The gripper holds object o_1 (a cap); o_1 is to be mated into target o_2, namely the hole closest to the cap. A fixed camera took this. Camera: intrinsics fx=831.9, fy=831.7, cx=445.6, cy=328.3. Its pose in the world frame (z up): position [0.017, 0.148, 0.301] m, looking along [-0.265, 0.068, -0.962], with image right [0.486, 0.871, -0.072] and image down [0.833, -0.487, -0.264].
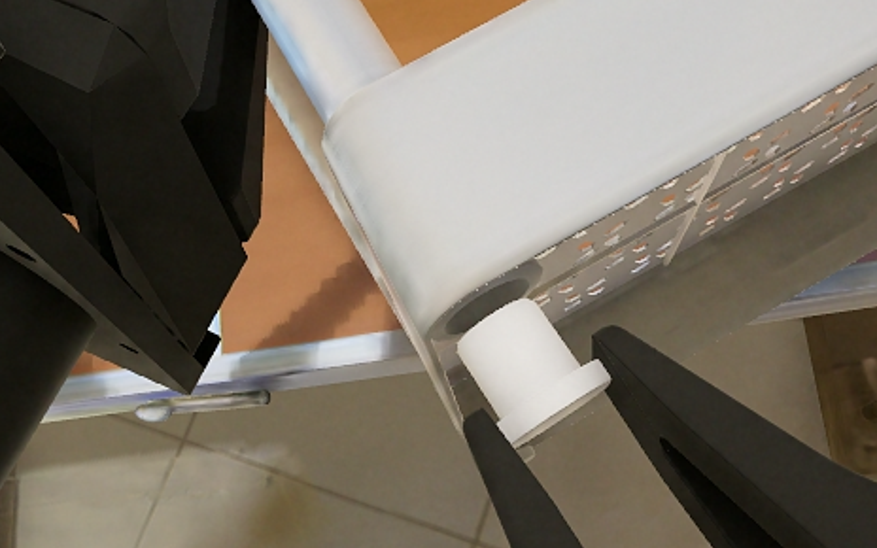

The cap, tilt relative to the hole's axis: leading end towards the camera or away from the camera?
towards
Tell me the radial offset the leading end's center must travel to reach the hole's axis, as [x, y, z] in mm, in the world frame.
[0.0, 0.5, -0.4]
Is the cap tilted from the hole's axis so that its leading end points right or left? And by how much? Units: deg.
left, 3°
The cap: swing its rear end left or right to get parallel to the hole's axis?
left
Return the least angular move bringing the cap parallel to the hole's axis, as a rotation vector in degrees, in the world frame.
[0, -3, -3]
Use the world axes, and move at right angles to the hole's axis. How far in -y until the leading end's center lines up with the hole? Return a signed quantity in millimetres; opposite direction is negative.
-1
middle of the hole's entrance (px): (487, 306)
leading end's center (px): (493, 322)
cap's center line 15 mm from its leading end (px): (553, 412)
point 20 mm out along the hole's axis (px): (561, 429)
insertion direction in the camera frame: [-0.49, -0.83, 0.26]
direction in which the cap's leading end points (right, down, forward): [-0.54, -0.82, 0.21]
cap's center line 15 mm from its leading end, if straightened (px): (548, 414)
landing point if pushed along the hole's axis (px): (483, 307)
